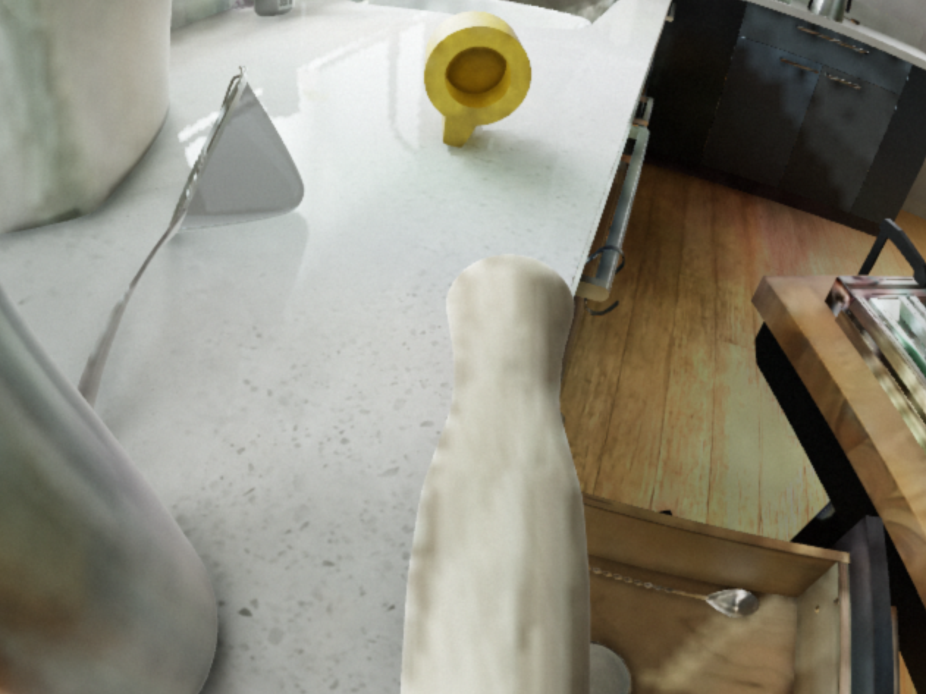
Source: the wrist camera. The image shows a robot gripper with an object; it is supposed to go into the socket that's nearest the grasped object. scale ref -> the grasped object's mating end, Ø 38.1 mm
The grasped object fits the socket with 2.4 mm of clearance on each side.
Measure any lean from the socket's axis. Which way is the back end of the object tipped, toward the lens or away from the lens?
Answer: Away from the lens
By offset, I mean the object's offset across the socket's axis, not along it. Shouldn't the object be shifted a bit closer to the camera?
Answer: No
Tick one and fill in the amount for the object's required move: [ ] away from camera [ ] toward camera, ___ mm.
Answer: Away from camera, 8.4 mm
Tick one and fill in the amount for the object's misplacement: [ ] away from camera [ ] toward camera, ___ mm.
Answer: Toward camera, 8.4 mm
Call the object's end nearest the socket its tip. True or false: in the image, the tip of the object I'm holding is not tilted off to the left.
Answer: True
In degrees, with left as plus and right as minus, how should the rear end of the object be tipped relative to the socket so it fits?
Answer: -10°
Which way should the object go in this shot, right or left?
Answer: It should go right.
